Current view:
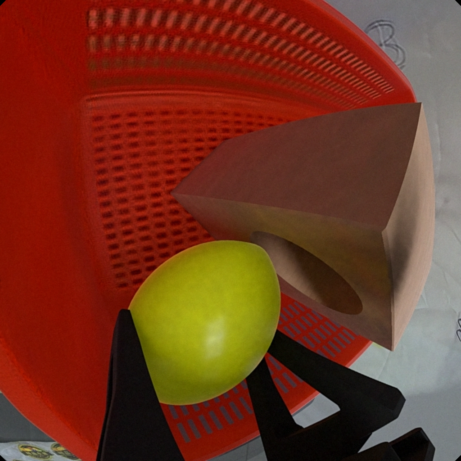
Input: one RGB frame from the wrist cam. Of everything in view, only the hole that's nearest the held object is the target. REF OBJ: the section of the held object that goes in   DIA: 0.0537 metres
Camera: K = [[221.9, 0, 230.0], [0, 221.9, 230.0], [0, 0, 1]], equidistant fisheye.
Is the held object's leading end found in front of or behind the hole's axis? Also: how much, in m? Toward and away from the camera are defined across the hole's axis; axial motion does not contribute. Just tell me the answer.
0.0058 m in front
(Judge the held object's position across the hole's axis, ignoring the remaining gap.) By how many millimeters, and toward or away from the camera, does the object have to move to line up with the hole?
5.8 mm away from the camera.
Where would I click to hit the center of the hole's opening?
(303, 277)
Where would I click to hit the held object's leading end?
(262, 248)
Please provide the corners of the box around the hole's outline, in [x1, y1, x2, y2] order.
[249, 231, 362, 314]
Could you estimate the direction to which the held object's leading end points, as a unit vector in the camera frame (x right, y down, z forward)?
[0.63, -0.75, 0.20]
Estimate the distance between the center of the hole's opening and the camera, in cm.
9.6 cm
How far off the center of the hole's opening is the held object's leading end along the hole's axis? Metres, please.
0.0022 m
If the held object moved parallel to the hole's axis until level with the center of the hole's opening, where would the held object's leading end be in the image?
(265, 244)
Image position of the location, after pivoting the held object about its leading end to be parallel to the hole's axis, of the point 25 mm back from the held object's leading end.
(222, 297)
